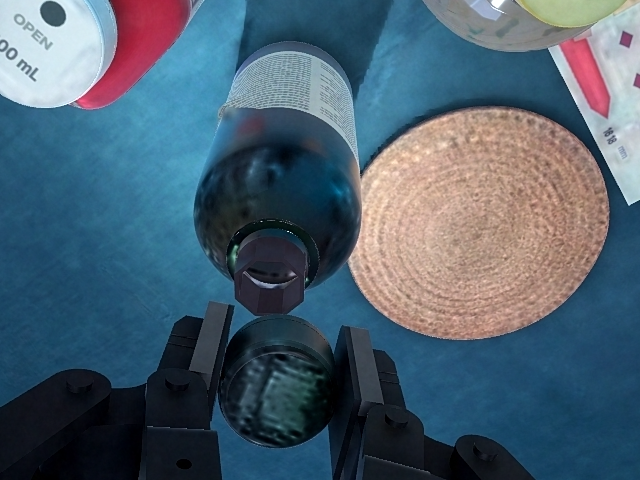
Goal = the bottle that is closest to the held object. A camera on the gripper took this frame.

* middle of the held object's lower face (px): [279, 364]
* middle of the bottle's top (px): [269, 288]
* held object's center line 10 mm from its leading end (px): [278, 382]
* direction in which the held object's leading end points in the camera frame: [-0.04, -0.28, 0.96]
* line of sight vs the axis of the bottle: 33 degrees
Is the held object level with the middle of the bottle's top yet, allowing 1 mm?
no
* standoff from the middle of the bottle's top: 45.2 mm
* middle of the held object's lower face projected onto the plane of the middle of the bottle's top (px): [287, 274]
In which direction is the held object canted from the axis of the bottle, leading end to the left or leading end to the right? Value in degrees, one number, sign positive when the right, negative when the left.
-1
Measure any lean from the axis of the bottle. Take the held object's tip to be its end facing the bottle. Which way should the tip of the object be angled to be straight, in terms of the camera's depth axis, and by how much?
Toward the camera, 13°
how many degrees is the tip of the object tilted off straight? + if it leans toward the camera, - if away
-13°
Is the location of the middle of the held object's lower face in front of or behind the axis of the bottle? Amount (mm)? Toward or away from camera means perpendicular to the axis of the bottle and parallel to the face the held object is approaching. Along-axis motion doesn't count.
5.9 mm in front
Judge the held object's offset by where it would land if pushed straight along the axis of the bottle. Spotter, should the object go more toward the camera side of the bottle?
No
